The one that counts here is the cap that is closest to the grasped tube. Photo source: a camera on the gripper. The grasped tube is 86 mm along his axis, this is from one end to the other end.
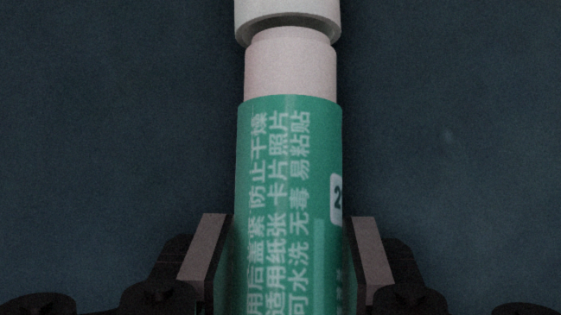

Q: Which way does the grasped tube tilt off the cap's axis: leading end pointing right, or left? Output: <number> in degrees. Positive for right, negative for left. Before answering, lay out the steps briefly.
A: Leading end at (290, 42)
50 mm back along its center line: (287, 254)
If it were straight, that would be at (299, 254)
The difference has a component of 12.0 px left
At about 4.56 px/mm, that's 12.0 / 4.56 = 2.6 mm
Its tail end leans asin(2.6 / 50) = 3° that way, so its leading end points right
=> 3

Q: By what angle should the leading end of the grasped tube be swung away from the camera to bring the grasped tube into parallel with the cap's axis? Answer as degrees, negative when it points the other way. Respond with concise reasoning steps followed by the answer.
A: Leading end at (290, 42)
50 mm back along its center line: (287, 254)
If it were straight, that would be at (299, 254)
The difference has a component of 0.1 px farther from the camera
At about 0.49 px/mm, that's 0.1 / 0.49 = 0.2 mm
Its tail end leans asin(0.2 / 50) = 0° that way
=> 0
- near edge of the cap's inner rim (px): (287, 15)
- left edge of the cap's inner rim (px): (241, 37)
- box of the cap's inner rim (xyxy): [242, 15, 333, 53]
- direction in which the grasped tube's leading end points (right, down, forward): [0.01, -0.97, 0.22]
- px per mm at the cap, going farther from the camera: 1.7
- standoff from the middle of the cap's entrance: 1.6 mm
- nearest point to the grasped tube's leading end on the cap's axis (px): (288, 42)
